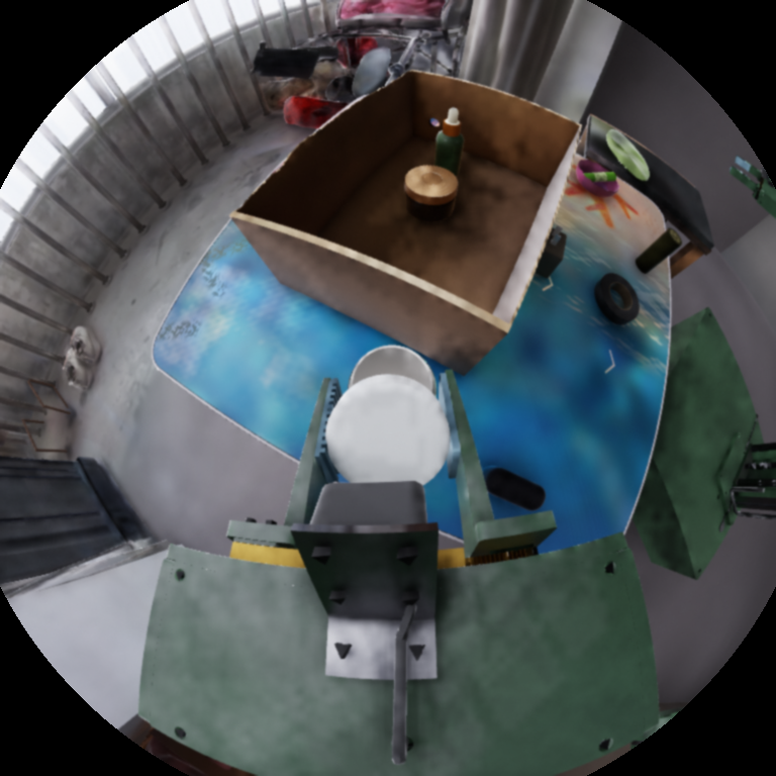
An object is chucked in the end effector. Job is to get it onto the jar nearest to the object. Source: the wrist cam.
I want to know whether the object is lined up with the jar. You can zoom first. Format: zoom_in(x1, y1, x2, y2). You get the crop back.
zoom_in(240, 270, 580, 610)
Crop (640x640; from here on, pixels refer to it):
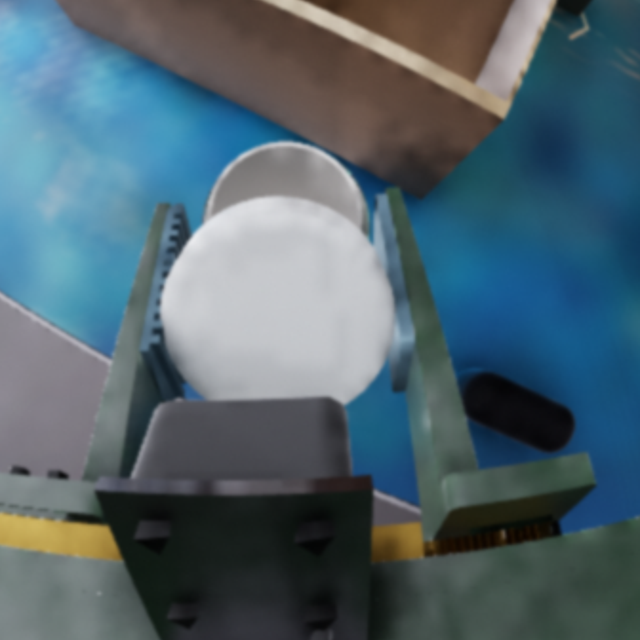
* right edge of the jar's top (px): [363, 215]
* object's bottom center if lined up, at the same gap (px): [281, 200]
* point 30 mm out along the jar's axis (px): [279, 189]
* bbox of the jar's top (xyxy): [206, 141, 361, 294]
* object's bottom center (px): [279, 299]
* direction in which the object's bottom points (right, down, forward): [0.04, -0.26, 0.96]

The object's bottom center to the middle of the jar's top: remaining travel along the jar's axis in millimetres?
Hard to tell when looking along the axis: about 14 to 31 mm. A look from the side would help.
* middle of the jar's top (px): [284, 215]
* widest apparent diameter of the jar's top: 156 px
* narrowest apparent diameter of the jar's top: 152 px

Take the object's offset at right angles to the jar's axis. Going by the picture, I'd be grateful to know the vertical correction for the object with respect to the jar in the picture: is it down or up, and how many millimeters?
Up, 23.9 mm

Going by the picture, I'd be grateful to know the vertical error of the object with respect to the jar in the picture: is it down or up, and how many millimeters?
Down, 23.9 mm
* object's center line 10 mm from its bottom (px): [277, 317]
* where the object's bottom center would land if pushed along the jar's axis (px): [282, 303]

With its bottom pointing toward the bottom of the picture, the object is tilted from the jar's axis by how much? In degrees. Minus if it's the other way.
-26

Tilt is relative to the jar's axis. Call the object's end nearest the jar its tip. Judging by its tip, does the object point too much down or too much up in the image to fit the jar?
up
